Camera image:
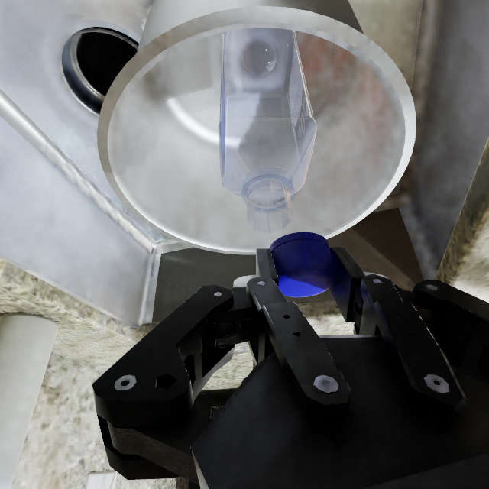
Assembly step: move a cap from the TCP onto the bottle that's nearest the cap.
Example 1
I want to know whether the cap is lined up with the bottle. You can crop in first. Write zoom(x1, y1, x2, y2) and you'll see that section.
zoom(190, 170, 360, 340)
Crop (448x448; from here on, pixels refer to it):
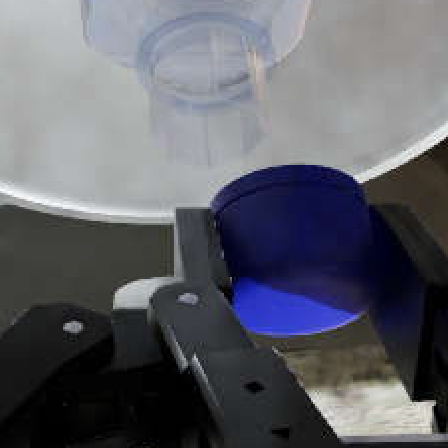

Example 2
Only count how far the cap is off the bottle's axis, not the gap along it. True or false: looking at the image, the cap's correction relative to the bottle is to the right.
False

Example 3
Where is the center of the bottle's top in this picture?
[212, 135]

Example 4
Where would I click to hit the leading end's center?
[285, 209]

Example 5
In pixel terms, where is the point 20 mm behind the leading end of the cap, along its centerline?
[298, 298]

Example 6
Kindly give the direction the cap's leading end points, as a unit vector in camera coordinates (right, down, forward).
[-0.03, -0.83, 0.56]

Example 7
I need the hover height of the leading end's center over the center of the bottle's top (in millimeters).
20 mm

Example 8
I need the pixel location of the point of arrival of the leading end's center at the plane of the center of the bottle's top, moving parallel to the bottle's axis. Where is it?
[275, 131]
